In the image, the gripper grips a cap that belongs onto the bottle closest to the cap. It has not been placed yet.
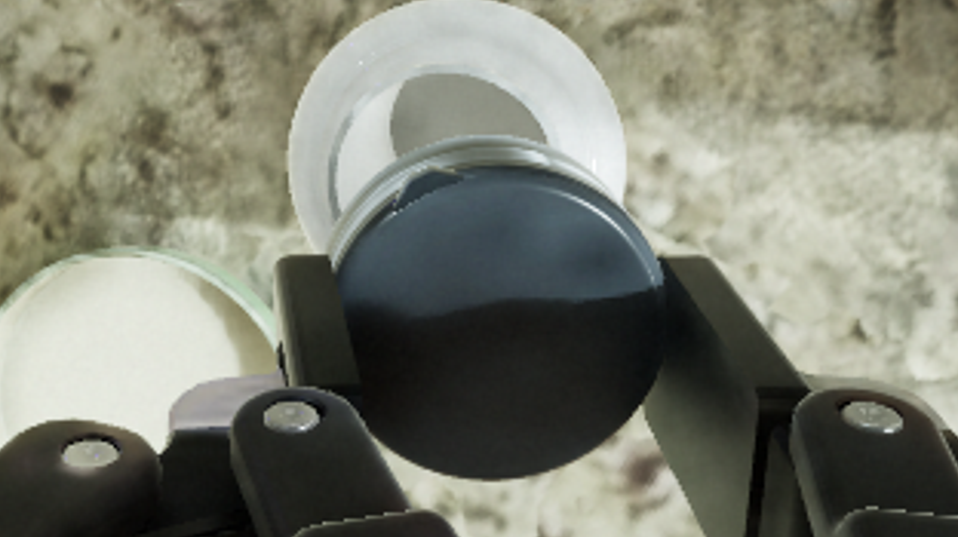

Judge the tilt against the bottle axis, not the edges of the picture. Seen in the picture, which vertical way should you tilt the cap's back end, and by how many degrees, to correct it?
Up, 12°

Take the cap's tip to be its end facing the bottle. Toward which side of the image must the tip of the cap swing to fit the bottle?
Right

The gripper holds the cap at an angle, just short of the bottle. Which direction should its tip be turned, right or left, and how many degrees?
Right, 10 degrees

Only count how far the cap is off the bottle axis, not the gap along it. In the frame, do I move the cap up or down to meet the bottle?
up

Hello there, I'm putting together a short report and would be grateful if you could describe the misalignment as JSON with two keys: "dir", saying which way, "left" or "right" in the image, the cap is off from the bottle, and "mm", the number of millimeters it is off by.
{"dir": "right", "mm": 4.9}

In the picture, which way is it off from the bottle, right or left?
right
